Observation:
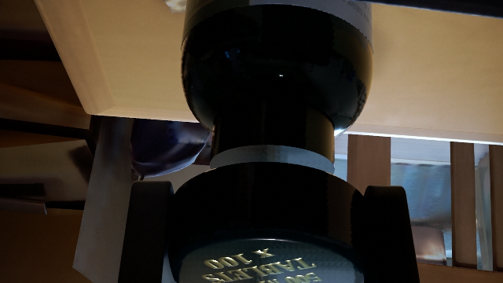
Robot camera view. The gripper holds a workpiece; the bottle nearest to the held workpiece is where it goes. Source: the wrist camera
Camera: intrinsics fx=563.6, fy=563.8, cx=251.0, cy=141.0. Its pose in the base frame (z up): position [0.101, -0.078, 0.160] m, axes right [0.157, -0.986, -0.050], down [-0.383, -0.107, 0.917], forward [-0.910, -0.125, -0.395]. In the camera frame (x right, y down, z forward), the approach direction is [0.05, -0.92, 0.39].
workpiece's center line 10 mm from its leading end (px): [267, 257]
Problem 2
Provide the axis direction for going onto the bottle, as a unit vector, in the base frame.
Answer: [0.00, 0.00, -1.00]
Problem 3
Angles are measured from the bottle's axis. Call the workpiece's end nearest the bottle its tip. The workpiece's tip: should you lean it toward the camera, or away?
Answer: toward
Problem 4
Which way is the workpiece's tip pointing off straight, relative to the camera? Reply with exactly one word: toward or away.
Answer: away
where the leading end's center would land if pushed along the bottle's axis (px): [272, 141]
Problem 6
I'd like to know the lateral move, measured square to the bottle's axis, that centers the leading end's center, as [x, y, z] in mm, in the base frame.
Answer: [-16.9, -3.3, 0.0]
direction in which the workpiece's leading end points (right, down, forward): [0.05, -0.83, 0.55]
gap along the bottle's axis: 15.6 mm
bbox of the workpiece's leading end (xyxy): [172, 160, 368, 249]
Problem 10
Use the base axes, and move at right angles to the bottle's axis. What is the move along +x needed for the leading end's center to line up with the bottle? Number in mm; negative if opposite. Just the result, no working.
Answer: -16.9
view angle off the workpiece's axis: 63°
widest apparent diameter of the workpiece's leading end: 196 px
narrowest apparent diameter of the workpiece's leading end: 89 px
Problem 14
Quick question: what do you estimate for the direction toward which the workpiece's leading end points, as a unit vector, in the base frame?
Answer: [-0.18, -0.03, -0.98]
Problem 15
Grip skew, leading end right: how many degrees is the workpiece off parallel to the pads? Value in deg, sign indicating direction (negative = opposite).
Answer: 2
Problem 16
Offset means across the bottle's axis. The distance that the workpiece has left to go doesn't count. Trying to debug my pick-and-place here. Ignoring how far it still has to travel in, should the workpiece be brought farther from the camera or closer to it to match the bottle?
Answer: Farther
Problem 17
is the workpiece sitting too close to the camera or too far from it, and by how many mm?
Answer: too close to the camera, 17.2 mm
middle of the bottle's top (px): [272, 169]
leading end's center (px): [269, 211]
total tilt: 10°
